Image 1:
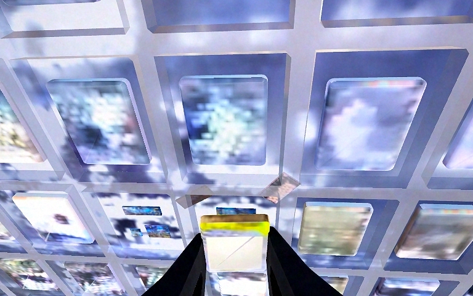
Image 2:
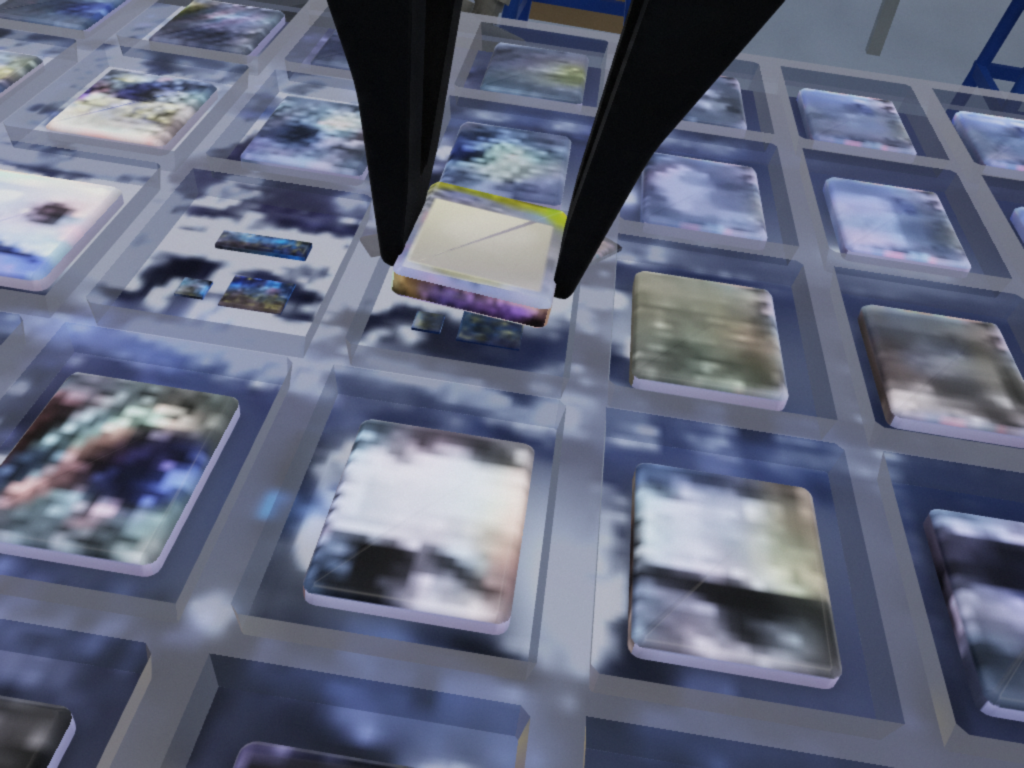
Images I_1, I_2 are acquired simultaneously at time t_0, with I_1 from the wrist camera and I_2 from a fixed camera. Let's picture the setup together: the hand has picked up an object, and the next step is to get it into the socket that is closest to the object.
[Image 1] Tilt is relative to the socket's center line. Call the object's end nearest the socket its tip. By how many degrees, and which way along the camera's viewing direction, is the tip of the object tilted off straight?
2° away from the camera
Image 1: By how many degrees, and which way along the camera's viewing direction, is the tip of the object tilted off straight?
2° away from the camera
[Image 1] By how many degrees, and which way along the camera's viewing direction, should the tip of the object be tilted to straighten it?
2° toward the camera
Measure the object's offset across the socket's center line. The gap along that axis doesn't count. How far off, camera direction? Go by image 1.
0.7 mm too close to the camera.
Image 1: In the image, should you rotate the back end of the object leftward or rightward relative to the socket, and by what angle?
Leftward, 5°
